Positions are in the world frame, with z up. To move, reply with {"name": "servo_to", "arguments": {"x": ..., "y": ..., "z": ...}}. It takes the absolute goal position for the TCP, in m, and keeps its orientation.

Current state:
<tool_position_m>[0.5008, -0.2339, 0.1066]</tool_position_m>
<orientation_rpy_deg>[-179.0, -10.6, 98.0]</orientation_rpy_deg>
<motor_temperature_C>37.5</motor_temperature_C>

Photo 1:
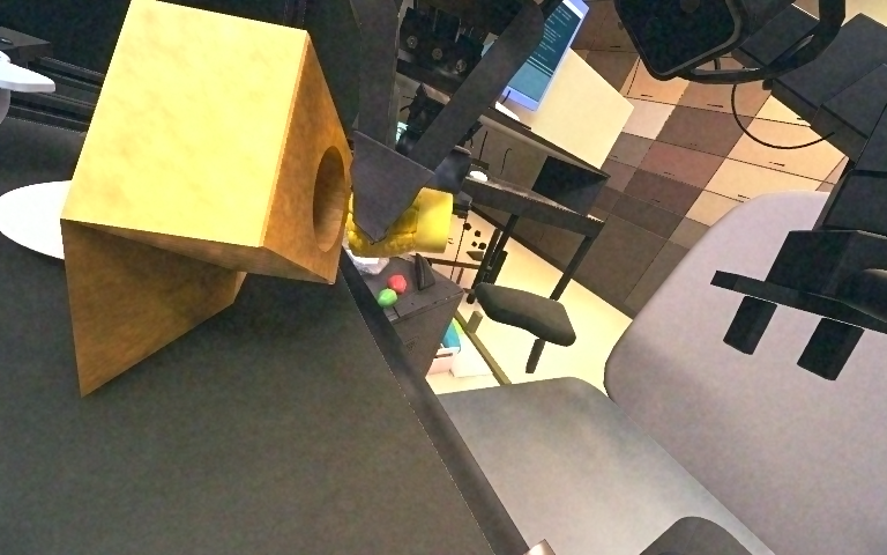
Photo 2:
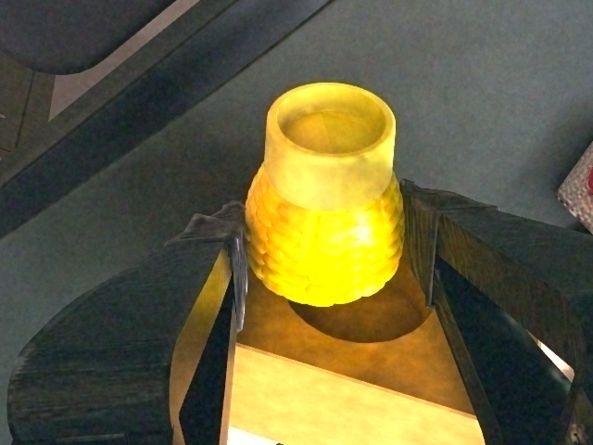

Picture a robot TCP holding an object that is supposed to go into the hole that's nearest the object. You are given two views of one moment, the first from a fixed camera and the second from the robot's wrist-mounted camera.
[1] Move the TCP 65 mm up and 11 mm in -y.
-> {"name": "servo_to", "arguments": {"x": 0.5008, "y": -0.2449, "z": 0.1716}}
